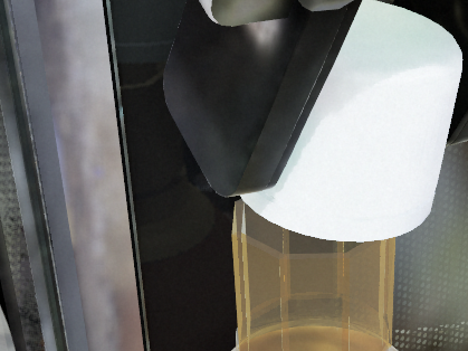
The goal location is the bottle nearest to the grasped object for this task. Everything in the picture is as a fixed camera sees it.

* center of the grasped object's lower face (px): (333, 187)
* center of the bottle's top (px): (312, 216)
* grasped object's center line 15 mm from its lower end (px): (347, 94)
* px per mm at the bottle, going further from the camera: 3.3
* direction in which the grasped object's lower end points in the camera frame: [-0.13, 0.81, 0.57]
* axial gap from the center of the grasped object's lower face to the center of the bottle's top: 3.9 mm
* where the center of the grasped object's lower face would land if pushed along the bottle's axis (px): (333, 210)
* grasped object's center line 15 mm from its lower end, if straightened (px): (333, 93)
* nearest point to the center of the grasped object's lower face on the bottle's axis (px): (312, 193)
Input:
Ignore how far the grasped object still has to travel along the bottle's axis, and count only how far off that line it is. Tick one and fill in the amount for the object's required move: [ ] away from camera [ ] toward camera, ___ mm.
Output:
Toward camera, 1.8 mm
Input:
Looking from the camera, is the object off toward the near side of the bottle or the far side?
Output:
Far side
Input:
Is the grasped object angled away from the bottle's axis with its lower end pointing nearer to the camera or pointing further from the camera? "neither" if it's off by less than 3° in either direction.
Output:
neither
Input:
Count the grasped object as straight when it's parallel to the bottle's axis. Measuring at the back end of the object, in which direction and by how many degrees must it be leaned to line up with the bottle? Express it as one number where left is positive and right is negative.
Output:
+8°
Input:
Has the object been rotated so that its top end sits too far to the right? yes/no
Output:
yes
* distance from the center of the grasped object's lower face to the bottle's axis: 3.6 mm
